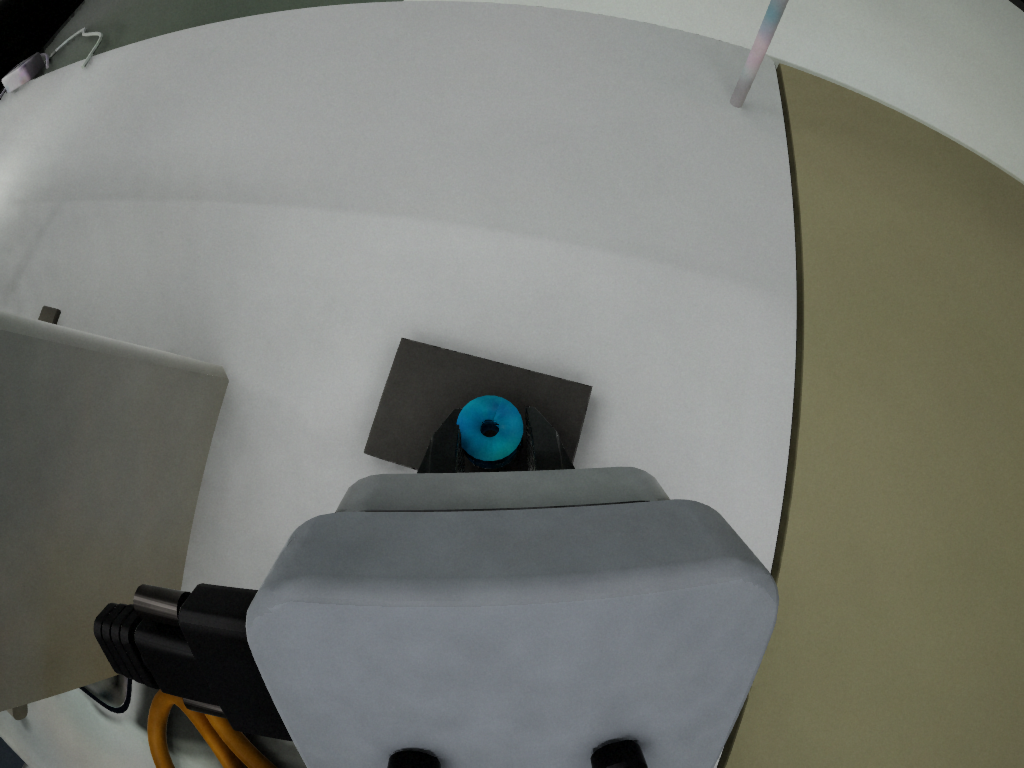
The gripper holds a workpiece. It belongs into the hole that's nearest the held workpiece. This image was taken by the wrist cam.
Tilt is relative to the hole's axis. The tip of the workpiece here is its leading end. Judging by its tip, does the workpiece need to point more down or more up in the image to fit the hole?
up
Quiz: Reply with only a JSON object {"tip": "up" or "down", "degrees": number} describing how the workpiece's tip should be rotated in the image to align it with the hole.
{"tip": "up", "degrees": 4}
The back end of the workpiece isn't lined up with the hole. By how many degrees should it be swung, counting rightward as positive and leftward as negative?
-3°
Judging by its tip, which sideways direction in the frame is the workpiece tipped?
Left
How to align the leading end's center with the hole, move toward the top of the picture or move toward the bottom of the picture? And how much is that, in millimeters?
0.1 mm up
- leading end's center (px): (490, 438)
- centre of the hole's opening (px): (493, 442)
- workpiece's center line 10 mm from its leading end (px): (490, 432)
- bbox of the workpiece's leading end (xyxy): [460, 409, 521, 468]
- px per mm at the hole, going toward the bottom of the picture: 2.8
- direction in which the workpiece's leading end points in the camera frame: [-0.02, 0.31, 0.95]
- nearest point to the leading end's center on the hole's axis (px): (491, 438)
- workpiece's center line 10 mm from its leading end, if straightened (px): (488, 434)
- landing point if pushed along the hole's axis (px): (492, 442)
